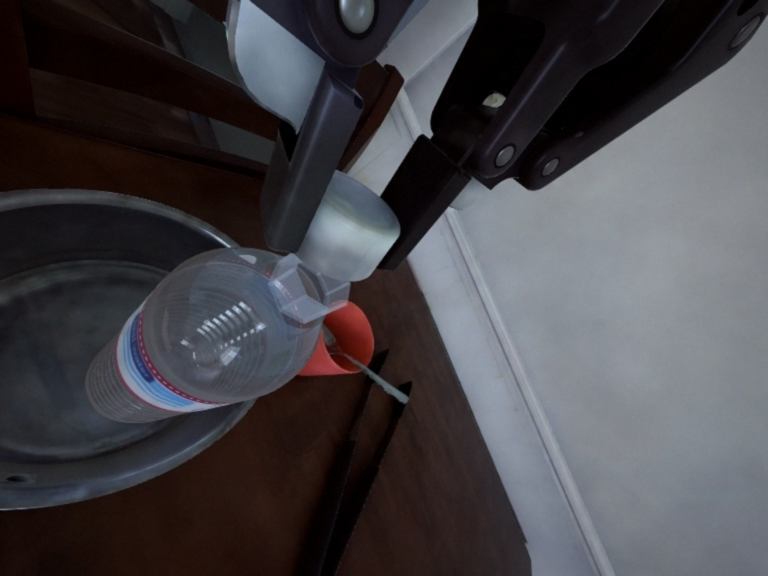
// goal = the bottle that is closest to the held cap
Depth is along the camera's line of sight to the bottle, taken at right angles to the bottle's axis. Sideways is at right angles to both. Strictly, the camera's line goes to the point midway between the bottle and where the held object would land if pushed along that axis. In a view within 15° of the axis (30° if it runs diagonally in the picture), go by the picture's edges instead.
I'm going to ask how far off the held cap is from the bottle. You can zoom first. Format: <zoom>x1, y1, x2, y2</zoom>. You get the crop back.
<zoom>210, 150, 400, 340</zoom>
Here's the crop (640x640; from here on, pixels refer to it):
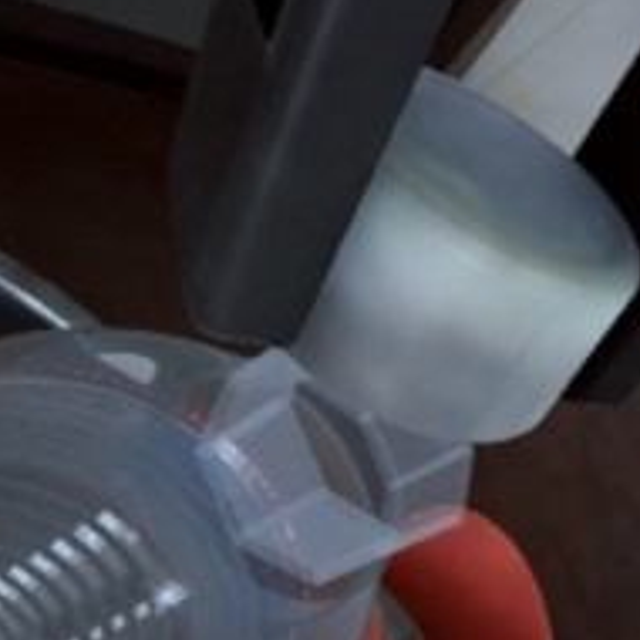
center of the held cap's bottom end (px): (409, 319)
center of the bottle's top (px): (387, 428)
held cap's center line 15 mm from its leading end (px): (489, 184)
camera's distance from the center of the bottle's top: 8.2 cm
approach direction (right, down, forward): [-0.79, 0.35, 0.50]
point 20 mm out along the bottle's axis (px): (541, 341)
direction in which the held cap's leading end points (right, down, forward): [-0.55, 0.63, 0.55]
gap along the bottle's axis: 9.3 mm
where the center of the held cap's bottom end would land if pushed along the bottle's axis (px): (344, 362)
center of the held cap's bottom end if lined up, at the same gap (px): (454, 390)
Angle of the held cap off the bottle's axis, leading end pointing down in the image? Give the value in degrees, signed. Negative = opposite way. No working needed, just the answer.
21
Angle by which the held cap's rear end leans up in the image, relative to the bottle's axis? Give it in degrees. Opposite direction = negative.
21
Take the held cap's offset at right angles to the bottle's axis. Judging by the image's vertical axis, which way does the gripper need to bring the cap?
Down
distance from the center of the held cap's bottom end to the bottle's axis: 7.6 mm
